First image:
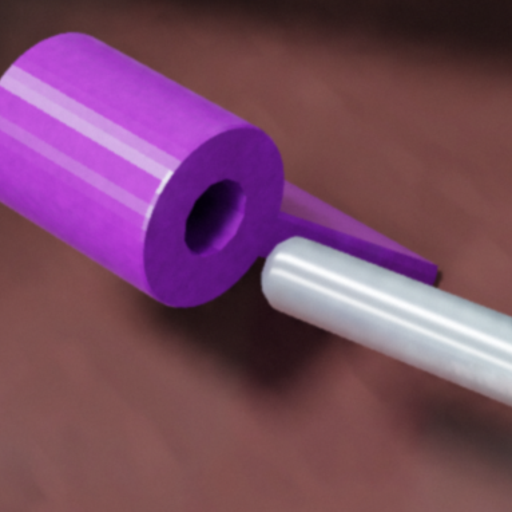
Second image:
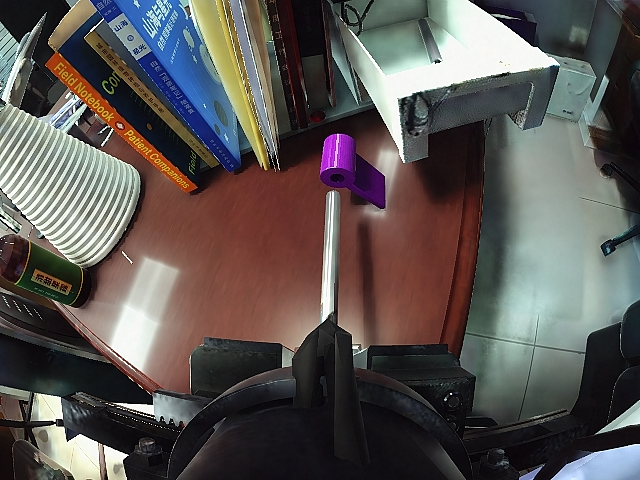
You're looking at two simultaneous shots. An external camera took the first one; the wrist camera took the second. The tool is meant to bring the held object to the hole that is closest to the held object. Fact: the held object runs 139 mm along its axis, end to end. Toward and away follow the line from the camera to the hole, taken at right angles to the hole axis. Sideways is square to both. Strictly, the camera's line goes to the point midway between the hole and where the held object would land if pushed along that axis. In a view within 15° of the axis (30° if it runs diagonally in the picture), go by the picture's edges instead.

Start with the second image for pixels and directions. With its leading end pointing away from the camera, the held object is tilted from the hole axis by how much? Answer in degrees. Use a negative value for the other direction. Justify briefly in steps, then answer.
Leading end at (333, 193)
50 mm back along its center line: (331, 254)
If it were straight, that would be at (327, 258)
The difference has a component of 3.8 px closer to the camera
At about 0.57 px/mm, that's 3.8 / 0.57 = 6.7 mm
Its back end leans asin(6.7 / 50) = 8° that way, so its leading end points farther from the camera
So: +8
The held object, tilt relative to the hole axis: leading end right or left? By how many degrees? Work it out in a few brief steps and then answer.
Leading end at (333, 193)
50 mm back along its center line: (331, 254)
If it were straight, that would be at (327, 258)
The difference has a component of 3.8 px right
At about 1.57 px/mm, that's 3.8 / 1.57 = 2.4 mm
Its back end leans asin(2.4 / 50) = 3° that way, so its leading end points left
So: 3° left
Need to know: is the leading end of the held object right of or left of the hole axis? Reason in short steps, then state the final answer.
Leading end at (333, 193), hole at (337, 178)
Gap along the axis ≈ 13.5 mm
Pushed straight in, it lands at (334, 178)
Its miss has a component of 2.5 px left
Scale that way ≈ 1.35 px/mm
Offset = 2.5 / 1.35 = 1.9 mm
So: left
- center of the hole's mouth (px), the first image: (215, 218)
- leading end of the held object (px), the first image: (278, 268)
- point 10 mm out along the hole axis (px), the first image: (269, 249)
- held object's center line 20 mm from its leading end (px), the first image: (397, 316)
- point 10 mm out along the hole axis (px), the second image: (336, 189)
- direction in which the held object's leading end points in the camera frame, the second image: [0.05, -0.85, 0.53]
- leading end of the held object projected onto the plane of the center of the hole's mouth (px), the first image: (205, 225)
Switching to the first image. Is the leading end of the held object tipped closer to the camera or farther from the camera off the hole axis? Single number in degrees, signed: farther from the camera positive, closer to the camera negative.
+4
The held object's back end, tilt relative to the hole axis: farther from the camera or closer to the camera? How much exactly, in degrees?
4° closer
